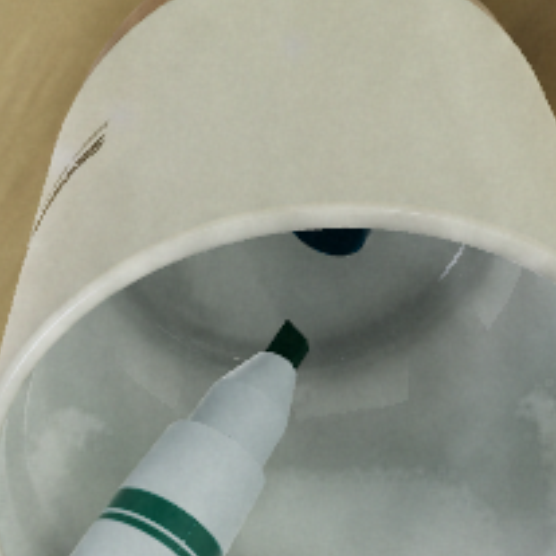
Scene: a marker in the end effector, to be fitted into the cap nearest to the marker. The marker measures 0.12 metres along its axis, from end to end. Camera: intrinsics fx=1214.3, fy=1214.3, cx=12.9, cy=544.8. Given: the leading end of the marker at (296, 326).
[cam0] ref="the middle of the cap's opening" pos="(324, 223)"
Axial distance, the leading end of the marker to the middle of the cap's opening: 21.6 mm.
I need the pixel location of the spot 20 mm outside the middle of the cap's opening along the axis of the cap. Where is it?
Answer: (262, 316)
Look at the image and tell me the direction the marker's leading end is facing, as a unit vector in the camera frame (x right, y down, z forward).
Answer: [0.56, -0.78, 0.28]
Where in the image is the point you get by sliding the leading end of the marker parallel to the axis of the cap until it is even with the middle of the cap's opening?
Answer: (363, 222)
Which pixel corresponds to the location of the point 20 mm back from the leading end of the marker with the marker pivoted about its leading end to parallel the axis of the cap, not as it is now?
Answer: (230, 429)
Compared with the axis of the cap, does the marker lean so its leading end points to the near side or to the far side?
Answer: near side
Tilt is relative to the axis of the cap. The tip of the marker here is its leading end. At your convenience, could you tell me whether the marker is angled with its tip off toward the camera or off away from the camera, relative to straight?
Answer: Toward
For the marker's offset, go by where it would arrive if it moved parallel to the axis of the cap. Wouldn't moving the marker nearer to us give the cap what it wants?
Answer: No
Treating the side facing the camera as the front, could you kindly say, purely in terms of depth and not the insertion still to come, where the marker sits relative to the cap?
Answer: In front of it
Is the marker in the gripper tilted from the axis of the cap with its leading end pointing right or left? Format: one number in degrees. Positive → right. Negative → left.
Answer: 1
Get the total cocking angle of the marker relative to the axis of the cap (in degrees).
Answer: 2
